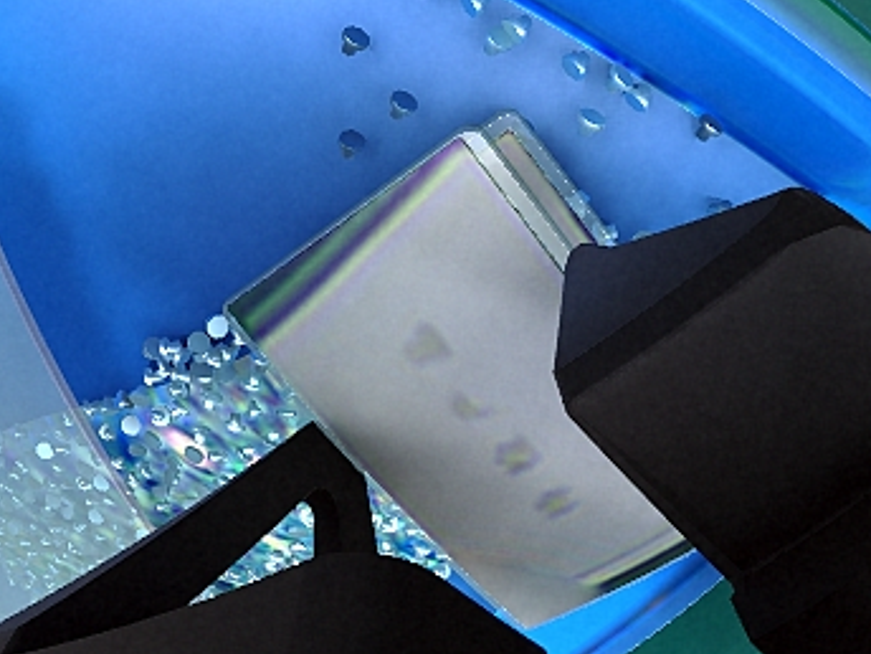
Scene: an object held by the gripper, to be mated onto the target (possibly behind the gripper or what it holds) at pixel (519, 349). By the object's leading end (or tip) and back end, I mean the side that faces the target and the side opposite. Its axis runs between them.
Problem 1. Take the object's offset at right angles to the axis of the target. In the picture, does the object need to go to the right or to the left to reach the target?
It needs to go to the right.

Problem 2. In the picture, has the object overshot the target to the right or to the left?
It has overshot to the left.

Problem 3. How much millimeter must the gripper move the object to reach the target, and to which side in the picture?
4.1 mm to the right

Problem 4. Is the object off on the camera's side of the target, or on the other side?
the camera's side

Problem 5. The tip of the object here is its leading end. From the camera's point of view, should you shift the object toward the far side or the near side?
The far side

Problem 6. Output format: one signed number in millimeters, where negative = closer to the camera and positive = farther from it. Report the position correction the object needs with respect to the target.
3.1

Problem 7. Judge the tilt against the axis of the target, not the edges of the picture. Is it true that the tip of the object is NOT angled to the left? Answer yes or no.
yes

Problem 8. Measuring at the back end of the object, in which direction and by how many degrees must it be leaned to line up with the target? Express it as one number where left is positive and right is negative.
-3°

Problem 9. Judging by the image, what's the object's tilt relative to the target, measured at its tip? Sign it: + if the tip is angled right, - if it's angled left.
3°

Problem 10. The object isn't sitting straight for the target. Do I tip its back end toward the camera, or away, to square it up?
Away
